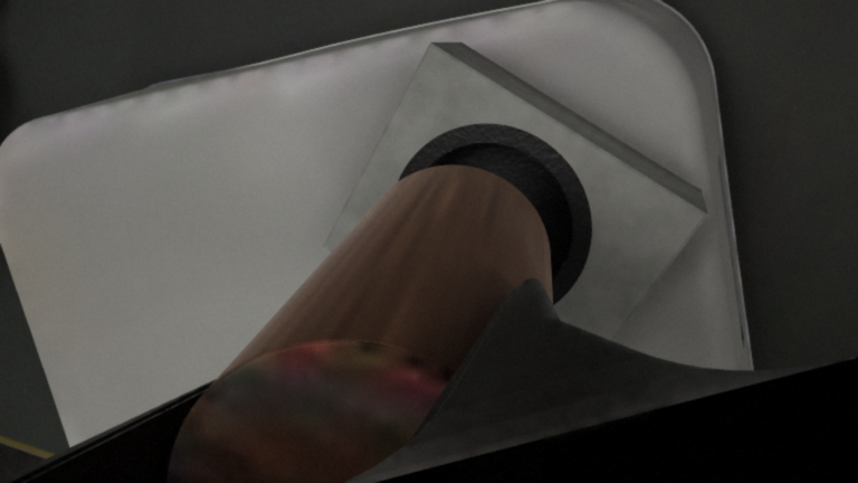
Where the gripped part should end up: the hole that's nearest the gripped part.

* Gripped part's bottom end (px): (454, 258)
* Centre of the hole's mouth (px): (487, 226)
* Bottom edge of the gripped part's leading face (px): (453, 345)
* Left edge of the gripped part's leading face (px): (361, 254)
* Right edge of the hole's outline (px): (572, 233)
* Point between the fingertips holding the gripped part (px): (381, 352)
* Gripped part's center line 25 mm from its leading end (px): (440, 296)
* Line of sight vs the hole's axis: 19°
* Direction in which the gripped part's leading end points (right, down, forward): [0.14, -0.28, 0.95]
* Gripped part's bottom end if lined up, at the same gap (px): (456, 259)
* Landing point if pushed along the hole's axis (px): (485, 225)
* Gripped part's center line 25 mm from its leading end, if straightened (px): (421, 292)

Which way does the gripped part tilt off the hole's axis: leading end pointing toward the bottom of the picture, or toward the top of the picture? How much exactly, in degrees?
1° up

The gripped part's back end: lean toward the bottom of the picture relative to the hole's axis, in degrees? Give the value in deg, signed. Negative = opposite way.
1

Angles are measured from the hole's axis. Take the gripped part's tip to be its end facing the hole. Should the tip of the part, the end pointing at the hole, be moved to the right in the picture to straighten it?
Yes

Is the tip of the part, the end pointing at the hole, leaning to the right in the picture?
No
